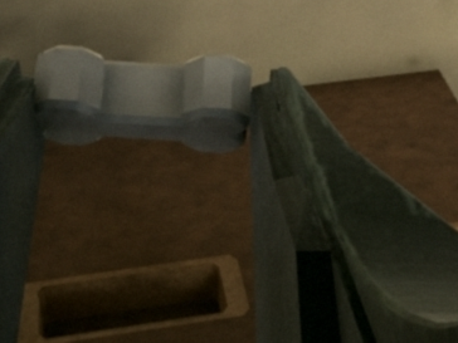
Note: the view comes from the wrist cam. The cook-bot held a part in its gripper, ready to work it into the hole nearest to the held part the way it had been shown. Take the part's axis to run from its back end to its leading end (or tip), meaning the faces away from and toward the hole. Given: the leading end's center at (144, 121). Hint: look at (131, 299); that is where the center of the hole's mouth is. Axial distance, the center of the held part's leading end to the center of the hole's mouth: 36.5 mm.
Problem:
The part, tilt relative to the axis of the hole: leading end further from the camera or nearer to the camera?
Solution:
further
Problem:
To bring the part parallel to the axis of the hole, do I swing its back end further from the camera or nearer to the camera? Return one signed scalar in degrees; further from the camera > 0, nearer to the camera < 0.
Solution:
26
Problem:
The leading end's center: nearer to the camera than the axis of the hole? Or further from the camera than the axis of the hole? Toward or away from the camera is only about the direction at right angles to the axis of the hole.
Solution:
further
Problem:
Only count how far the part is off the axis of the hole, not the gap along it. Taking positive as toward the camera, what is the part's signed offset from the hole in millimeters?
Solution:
-6 mm
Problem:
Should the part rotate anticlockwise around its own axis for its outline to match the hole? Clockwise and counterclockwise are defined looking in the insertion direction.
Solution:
yes
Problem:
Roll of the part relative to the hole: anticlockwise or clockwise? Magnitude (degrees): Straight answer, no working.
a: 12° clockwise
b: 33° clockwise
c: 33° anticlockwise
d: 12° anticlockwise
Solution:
a
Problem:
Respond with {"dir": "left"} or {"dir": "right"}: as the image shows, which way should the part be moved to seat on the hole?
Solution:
{"dir": "left"}
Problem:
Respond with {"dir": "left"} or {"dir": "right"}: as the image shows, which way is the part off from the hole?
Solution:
{"dir": "right"}
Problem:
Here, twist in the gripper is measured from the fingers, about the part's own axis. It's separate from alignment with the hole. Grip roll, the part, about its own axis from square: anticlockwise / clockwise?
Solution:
clockwise
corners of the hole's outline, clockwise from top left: (37, 287), (217, 261), (229, 311), (39, 339)
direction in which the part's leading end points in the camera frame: [-0.02, 0.49, 0.87]
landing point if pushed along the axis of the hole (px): (152, 268)
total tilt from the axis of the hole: 26°
